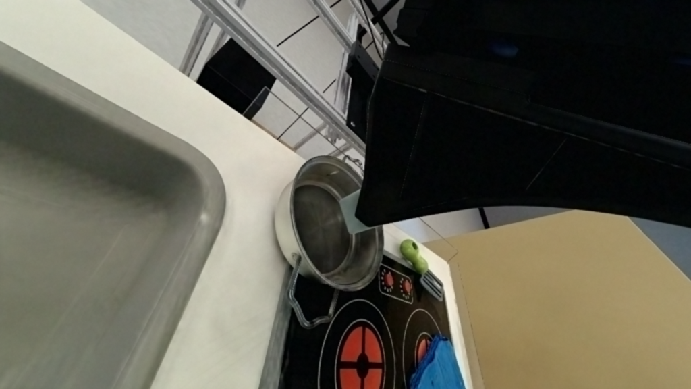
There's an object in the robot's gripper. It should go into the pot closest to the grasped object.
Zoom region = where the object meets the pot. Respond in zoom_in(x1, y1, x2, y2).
zoom_in(240, 120, 490, 370)
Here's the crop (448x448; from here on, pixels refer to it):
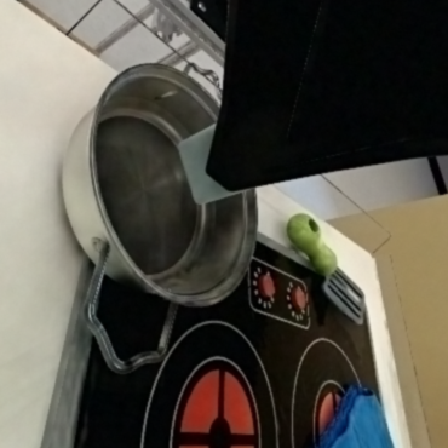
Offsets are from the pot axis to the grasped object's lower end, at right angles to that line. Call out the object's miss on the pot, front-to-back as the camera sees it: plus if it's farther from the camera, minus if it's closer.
-7 mm
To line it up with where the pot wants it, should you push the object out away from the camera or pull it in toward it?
Push out
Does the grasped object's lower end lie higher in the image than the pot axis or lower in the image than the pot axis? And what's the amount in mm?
0 mm
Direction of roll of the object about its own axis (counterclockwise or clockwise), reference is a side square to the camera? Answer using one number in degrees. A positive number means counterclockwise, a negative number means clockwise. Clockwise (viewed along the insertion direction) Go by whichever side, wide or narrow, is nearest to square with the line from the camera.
-6
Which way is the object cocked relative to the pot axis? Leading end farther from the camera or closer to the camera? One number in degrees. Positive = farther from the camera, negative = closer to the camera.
7
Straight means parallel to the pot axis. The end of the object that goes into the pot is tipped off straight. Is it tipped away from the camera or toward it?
away
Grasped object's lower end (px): (205, 169)
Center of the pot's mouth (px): (190, 174)
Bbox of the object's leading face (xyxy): [173, 137, 234, 207]
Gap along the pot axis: 13 mm
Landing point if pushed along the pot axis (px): (181, 178)
